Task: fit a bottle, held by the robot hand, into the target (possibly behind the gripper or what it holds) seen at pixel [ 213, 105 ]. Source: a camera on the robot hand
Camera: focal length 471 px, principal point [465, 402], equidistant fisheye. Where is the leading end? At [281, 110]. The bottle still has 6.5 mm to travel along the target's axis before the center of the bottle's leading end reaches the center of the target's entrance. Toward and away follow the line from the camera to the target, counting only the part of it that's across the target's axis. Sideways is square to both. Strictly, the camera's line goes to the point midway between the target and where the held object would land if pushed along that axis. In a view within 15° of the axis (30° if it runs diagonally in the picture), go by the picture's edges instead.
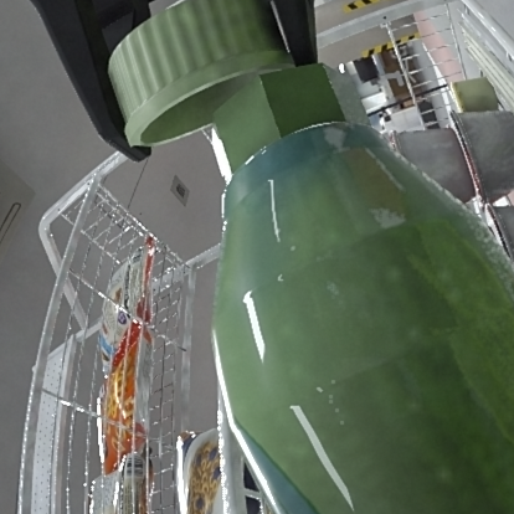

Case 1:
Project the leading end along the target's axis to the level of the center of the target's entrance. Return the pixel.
[268, 79]

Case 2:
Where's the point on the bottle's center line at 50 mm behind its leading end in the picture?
[385, 369]

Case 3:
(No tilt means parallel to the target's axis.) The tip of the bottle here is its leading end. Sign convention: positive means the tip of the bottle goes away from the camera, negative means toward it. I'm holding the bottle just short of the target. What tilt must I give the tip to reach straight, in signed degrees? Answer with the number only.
-21.4

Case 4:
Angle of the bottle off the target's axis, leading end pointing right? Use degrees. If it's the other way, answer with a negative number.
2.0

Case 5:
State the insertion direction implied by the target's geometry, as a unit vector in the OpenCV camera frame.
[-0.30, -0.80, -0.52]

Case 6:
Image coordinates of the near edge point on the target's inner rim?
[200, 88]

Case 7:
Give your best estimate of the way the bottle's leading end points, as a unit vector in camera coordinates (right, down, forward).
[-0.38, -0.91, -0.17]

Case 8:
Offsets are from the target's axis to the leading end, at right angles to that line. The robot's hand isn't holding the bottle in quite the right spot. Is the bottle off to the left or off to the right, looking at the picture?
It's off to the right.
